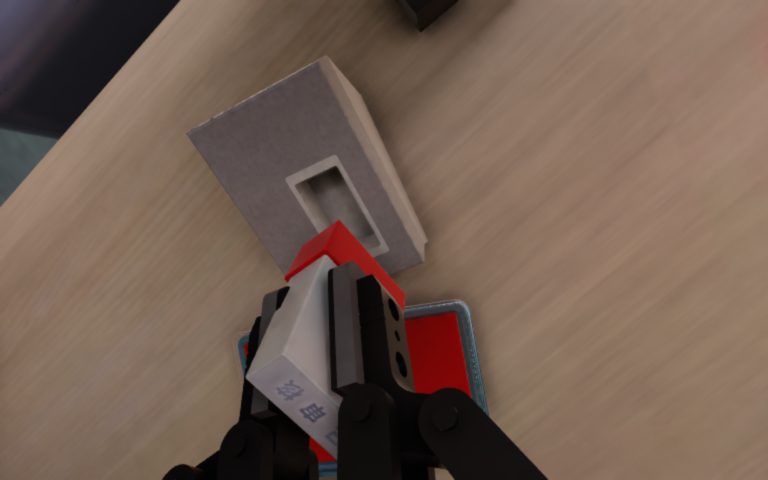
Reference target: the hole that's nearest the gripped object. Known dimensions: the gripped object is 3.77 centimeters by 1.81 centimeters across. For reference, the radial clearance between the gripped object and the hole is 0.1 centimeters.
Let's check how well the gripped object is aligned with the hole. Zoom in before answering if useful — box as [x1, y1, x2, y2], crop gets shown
[150, 20, 610, 480]
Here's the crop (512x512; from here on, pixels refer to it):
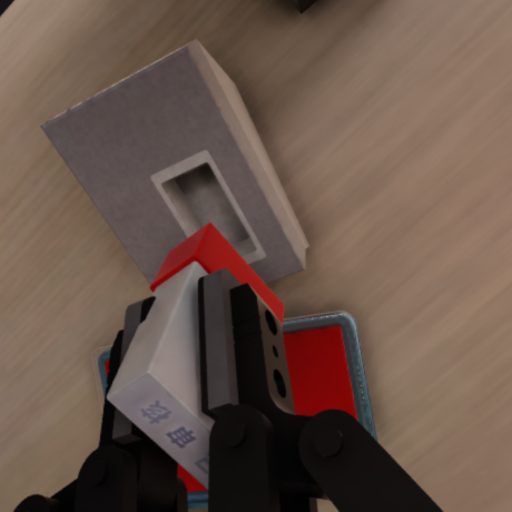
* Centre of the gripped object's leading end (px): x=227, y=279
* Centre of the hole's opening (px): x=210, y=217
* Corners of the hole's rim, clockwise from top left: x=160, y=183, x=207, y=161, x=257, y=250, x=212, y=268
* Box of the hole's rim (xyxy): [160, 161, 257, 268]
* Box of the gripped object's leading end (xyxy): [168, 221, 285, 331]
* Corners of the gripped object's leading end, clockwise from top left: x=168, y=251, x=210, y=221, x=285, y=306, x=243, y=331
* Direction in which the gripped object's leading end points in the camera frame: [0.10, -0.45, 0.89]
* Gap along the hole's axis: 34 mm
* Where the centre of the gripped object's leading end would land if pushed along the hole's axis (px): x=239, y=231
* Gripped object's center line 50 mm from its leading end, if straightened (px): x=199, y=392
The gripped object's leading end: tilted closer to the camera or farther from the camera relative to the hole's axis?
Farther
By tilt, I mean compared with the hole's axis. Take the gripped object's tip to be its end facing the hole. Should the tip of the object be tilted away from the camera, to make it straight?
No
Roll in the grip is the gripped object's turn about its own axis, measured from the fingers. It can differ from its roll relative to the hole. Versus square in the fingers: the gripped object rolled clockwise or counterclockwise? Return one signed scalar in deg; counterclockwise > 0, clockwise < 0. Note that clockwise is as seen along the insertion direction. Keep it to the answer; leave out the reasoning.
12
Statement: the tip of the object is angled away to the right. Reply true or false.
true
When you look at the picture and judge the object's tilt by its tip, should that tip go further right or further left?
The tip should go further left.
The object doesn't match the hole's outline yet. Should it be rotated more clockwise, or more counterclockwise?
It should be rotated more clockwise.
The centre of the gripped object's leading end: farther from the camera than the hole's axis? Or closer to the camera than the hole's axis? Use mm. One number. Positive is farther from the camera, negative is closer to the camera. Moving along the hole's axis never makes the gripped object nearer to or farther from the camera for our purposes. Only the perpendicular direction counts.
2
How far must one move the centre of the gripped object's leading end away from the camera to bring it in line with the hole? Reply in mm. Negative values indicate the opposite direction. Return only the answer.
-2
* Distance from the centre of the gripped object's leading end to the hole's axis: 12 mm
